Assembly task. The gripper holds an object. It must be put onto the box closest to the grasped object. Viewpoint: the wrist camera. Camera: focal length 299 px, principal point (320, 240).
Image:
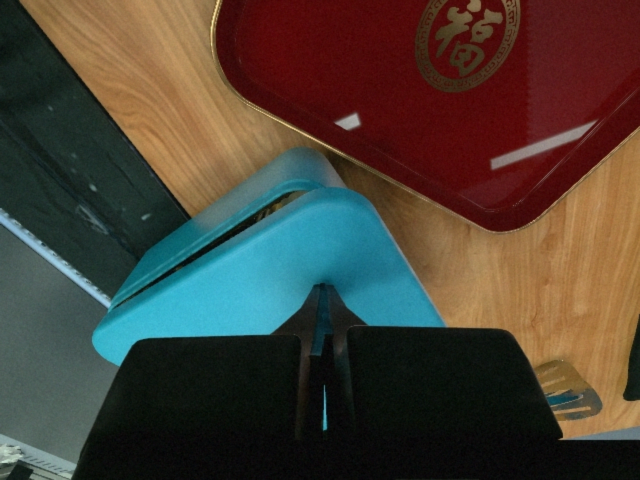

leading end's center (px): (297, 348)
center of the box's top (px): (281, 333)
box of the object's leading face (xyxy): [84, 166, 473, 431]
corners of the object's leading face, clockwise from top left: (84, 326), (349, 166), (473, 366), (274, 431)
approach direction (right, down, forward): [-0.02, -0.58, 0.81]
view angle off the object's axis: 56°
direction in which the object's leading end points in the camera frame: [-0.03, -0.59, 0.81]
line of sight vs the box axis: 53°
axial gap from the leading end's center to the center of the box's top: 18 mm
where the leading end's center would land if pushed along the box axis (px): (298, 326)
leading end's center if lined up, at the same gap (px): (279, 355)

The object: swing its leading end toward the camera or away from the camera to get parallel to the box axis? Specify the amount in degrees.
0°

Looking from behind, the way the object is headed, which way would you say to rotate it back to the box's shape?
Counterclockwise.

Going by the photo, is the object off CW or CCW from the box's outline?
It's off 2° CW.

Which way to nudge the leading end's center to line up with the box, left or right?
left

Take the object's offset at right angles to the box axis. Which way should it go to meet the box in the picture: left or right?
Left

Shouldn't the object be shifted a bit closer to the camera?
No

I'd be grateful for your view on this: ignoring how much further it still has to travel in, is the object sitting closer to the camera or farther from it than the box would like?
closer
